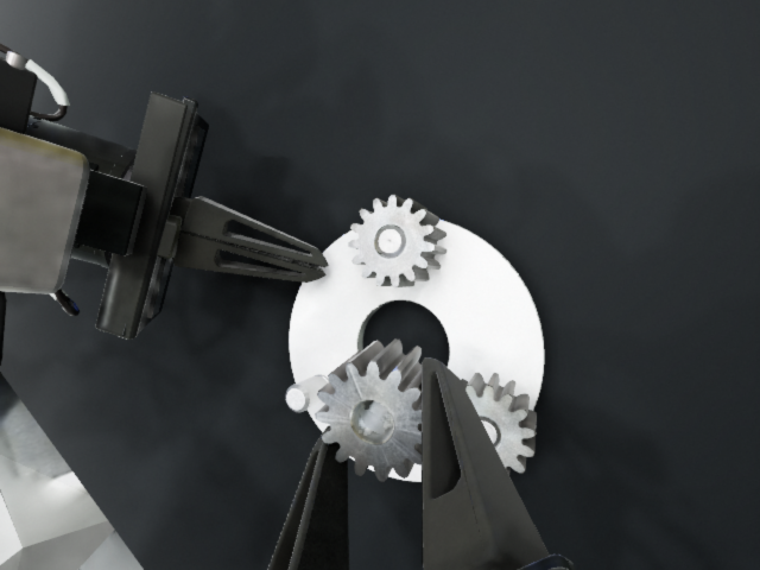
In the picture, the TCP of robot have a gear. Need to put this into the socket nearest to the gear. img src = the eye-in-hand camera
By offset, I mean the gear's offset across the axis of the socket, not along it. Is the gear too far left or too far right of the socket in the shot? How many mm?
Right, 14.6 mm

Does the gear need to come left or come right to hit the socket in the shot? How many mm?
Left, 14.6 mm

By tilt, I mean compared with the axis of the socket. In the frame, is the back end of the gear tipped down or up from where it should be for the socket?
down

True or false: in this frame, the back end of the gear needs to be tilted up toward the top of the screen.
True

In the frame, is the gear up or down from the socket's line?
It's down from the line in the frame.

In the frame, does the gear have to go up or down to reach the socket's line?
It has to go up in the frame.

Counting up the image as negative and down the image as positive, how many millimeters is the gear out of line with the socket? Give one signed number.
+7.6 mm
